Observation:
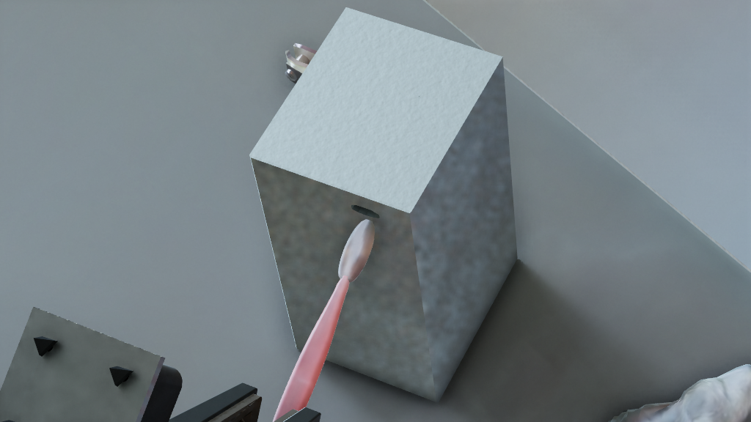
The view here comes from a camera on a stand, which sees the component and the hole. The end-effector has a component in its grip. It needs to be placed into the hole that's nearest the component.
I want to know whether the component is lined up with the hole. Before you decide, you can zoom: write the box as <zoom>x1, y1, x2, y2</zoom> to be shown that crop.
<zoom>310, 180, 450, 320</zoom>
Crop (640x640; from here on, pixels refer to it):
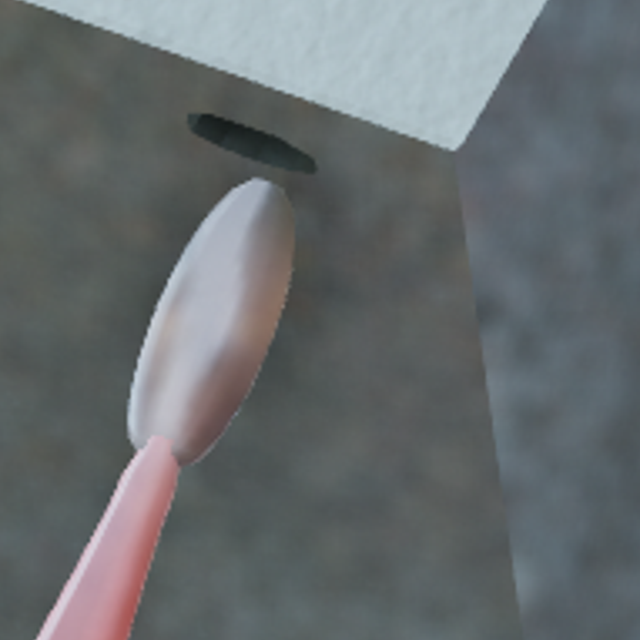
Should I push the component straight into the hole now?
Not yet. Swing the component's tail end 8 degrees left and 7 degrees closer to the camera, pivoting on its leading end. Move the component 0.2 cm left and 0.1 cm closer to the camera. Then push it straight in.
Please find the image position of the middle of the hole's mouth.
(251, 143)
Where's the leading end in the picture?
(268, 187)
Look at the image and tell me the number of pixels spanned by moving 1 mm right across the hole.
19.0
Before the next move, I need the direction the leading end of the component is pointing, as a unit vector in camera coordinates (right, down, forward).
[0.35, -0.86, 0.38]
